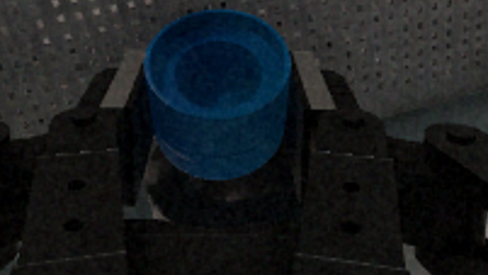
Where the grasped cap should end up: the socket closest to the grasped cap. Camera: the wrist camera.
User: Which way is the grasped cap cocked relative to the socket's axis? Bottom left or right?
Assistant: Left

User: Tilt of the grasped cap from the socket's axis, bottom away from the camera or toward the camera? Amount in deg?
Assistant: Away, 19°

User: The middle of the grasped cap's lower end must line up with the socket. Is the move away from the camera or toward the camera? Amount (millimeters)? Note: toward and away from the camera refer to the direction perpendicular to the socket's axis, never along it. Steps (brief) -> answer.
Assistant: Bottom at [220, 125], socket at [248, 154]
Gap along the axis ≈ 13.3 mm
Pushed straight in, it lands at [228, 167]
Its miss has a component of 8.7 px toward the camera
Scale that way ≈ 2.4 px/mm
Offset = 8.7 / 2.4 = 3.6 mm
Answer: Away, 3.6 mm

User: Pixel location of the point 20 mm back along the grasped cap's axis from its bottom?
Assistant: [218, 71]

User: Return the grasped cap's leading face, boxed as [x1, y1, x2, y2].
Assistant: [155, 75, 283, 183]

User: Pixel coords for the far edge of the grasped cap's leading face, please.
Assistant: [214, 75]

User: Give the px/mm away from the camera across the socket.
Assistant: 2.3

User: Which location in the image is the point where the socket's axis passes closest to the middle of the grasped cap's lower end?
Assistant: [241, 112]

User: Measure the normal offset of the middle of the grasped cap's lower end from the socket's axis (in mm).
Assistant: 6.9 mm
